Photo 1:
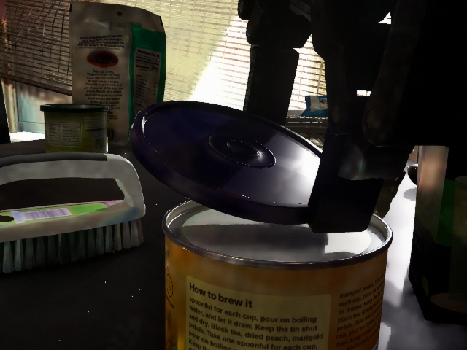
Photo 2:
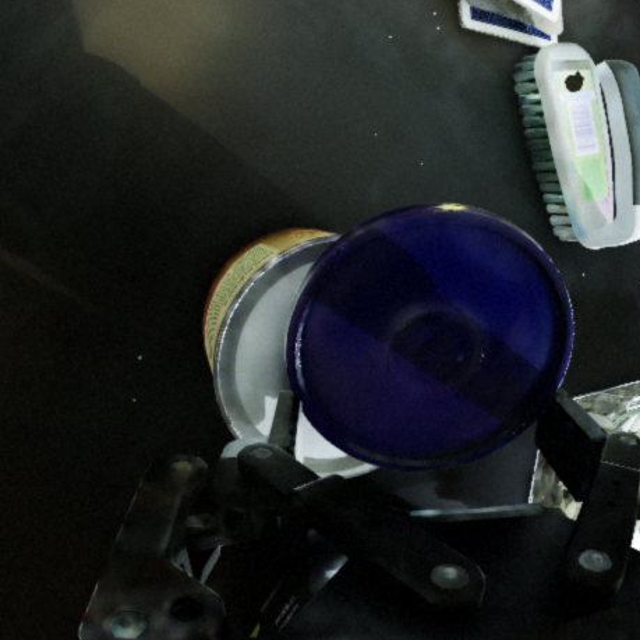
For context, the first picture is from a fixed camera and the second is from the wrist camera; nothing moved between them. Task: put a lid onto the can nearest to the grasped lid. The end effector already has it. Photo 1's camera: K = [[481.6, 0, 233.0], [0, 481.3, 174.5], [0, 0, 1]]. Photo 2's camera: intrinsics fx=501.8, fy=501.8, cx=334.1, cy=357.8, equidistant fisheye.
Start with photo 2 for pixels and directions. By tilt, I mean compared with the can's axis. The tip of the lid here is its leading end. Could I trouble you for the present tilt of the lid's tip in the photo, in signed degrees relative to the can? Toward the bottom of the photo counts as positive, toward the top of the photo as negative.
-11°
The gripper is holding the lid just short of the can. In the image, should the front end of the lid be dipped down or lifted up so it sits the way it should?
down
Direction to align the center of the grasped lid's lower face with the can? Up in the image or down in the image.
Down
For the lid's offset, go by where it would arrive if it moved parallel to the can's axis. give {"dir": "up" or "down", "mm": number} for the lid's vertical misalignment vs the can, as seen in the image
{"dir": "up", "mm": 10}
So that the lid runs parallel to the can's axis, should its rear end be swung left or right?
Right
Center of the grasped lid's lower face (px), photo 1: (237, 160)
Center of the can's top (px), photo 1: (275, 219)
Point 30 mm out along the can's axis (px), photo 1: (279, 142)
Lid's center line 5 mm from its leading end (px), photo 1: (241, 149)
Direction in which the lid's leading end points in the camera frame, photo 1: [-0.29, 0.85, 0.43]
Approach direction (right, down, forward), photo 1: [-0.03, 0.98, 0.21]
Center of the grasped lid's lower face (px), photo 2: (432, 348)
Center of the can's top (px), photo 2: (345, 367)
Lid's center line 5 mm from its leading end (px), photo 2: (435, 356)
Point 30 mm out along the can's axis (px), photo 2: (383, 399)
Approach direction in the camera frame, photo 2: [-0.32, -0.29, 0.90]
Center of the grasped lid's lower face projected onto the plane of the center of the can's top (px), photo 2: (404, 332)
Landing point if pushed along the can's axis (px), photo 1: (236, 205)
